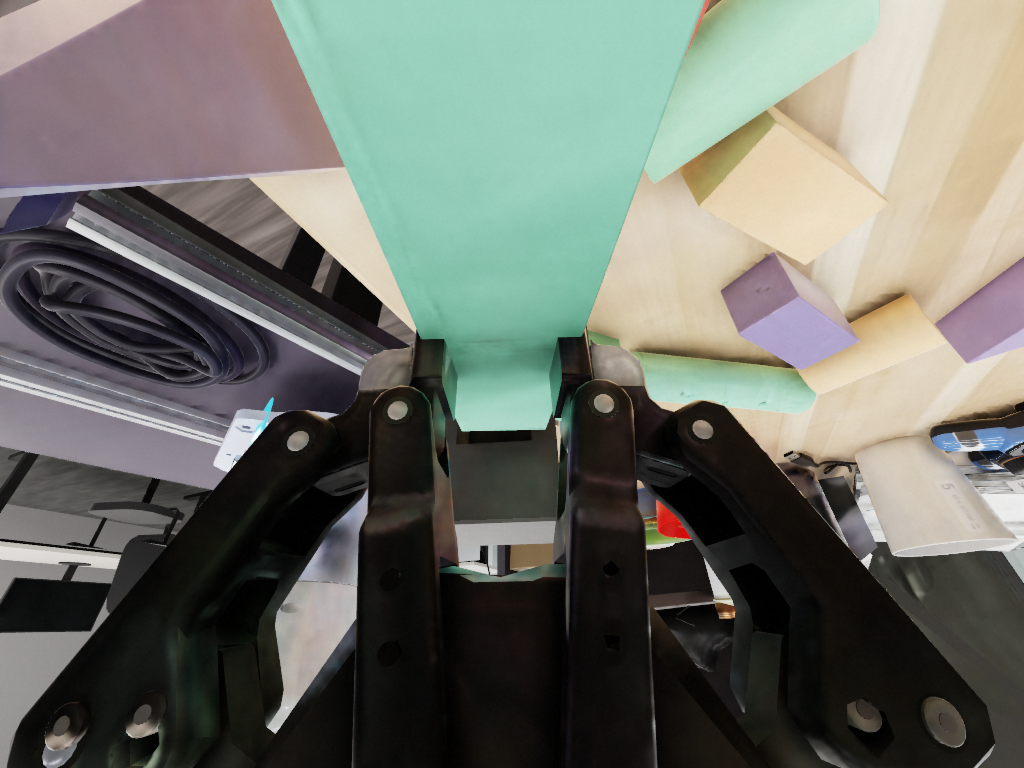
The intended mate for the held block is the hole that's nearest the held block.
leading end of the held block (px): (503, 352)
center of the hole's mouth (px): (494, 378)
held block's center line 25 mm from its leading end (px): (502, 325)
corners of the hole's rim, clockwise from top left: (464, 327), (526, 323), (531, 440), (455, 444)
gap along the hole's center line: 30.6 mm
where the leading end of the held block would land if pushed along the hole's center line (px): (509, 387)
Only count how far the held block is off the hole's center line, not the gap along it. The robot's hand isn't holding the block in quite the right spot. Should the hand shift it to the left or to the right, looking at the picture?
It should shift it to the left.
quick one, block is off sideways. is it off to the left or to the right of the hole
to the right
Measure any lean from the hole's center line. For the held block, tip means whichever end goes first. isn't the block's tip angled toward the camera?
no
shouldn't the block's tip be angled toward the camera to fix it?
yes
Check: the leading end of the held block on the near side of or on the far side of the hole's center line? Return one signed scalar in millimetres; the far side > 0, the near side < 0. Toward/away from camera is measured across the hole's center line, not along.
-8.2
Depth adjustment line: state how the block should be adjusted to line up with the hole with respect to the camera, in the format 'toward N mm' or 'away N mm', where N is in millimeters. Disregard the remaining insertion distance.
away 8.2 mm
